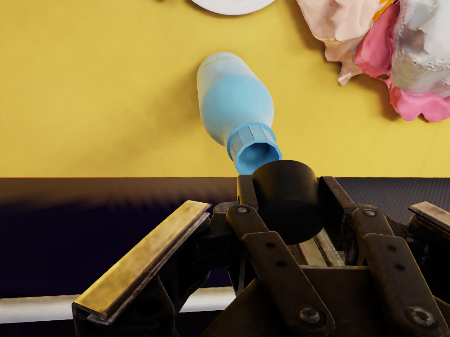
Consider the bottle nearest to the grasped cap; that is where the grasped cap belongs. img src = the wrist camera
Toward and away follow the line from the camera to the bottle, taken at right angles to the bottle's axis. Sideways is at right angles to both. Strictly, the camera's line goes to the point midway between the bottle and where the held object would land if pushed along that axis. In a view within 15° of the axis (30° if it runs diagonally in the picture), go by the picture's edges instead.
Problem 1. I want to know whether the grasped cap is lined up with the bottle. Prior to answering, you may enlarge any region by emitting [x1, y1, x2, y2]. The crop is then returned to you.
[210, 100, 360, 250]
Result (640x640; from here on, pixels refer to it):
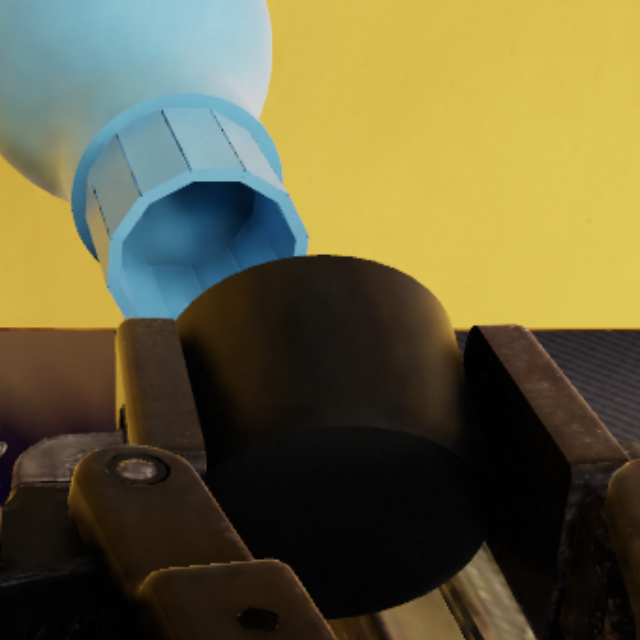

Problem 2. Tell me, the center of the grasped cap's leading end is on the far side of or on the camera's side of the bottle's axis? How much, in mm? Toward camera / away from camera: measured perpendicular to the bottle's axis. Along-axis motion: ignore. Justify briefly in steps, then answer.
Leading end at (305, 363), bottle at (208, 262)
Gap along the axis ≈ 38.9 mm
Pushed straight on, it lands at (236, 230)
Its miss has a component of 16.4 px towards the camera
Scale that way ≈ 5.64 px/mm
Offset = 16.4 / 5.64 = 2.9 mm
Answer: 2.9 mm to the camera's side

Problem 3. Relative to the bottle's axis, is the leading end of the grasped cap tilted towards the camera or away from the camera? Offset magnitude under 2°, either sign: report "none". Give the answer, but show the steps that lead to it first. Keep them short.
Leading end at (305, 363)
20 mm back along its center line: (326, 485)
If it were straight, that would be at (352, 453)
The difference has a component of 22.1 px away from the camera
At about 6.69 px/mm, that's 22.1 / 6.69 = 3.3 mm
Its tail end leans asin(3.3 / 20) = 9° that way, so its leading end points towards the camera
Answer: Towards

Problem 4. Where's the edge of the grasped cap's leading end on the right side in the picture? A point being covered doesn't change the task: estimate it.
(451, 321)

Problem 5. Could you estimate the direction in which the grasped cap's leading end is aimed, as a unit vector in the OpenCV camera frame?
[0.01, -0.68, 0.73]

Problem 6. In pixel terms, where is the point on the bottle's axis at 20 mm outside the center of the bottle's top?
(237, 327)

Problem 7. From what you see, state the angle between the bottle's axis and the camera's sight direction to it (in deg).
30

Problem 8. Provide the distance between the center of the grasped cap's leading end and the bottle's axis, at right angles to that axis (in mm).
6.7
